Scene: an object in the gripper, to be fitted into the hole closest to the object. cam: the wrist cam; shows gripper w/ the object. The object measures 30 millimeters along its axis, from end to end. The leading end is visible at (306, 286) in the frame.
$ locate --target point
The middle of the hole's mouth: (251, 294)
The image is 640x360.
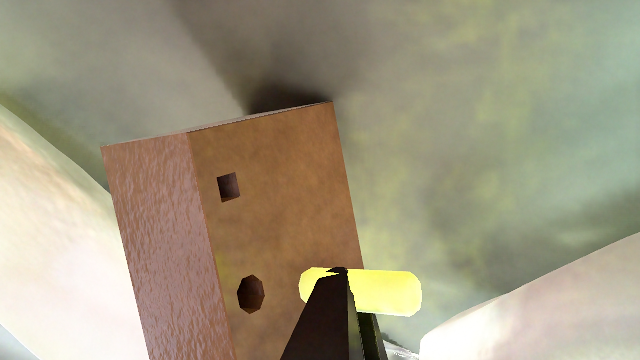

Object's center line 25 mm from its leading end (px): (397, 292)
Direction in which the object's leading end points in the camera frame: [-0.76, 0.05, 0.65]
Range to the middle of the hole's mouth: 17.0 cm
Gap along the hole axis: 17.2 mm
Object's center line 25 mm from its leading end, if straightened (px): (397, 291)
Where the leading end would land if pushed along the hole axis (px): (253, 283)

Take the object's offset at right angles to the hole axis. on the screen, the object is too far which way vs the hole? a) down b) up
b

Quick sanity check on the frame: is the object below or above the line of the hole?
Above

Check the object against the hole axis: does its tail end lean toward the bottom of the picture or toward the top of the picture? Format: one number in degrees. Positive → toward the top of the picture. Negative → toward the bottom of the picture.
0
